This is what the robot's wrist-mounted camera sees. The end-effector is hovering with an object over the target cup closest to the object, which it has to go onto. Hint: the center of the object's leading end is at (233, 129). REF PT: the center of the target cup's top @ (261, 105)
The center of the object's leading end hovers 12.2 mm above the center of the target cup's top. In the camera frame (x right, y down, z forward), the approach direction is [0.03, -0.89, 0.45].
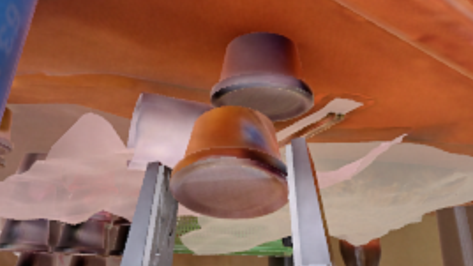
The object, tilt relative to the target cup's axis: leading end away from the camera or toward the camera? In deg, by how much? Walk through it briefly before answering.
If it were straight, the object would be seen about 71° from end-on
It's seen about 54° from end-on
Its rear end leans 71 - 54 = 17° toward the camera, so its leading end points away from the camera
=> Away, 17°
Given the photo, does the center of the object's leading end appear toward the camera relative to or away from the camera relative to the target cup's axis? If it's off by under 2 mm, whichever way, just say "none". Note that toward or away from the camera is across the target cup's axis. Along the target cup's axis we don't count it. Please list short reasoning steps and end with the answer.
Leading end at (233, 129), target cup at (261, 105)
Gap along the axis ≈ 12.2 mm
Pushed straight on, it lands at (234, 99)
Its miss has a component of 5.8 px toward the camera
Scale that way ≈ 0.97 px/mm
Offset = 5.8 / 0.97 = 6.0 mm
=> Toward
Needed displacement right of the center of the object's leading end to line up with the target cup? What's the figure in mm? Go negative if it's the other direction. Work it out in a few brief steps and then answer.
Leading end at (233, 129), target cup at (261, 105)
Gap along the axis ≈ 12.2 mm
Pushed straight on, it lands at (234, 99)
Its miss has a component of 27.0 px left
Scale that way ≈ 2.56 px/mm
Offset = 27.0 / 2.56 = 10.5 mm
=> 10.5
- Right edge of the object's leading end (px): (274, 130)
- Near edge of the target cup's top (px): (263, 83)
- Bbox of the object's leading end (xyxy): [193, 104, 274, 151]
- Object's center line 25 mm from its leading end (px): (231, 191)
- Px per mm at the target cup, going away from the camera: 0.9
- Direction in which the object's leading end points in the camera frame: [0.03, -0.72, 0.69]
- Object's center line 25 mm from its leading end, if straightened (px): (231, 199)
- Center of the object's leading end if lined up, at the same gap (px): (261, 135)
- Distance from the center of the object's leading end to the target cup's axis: 12.1 mm
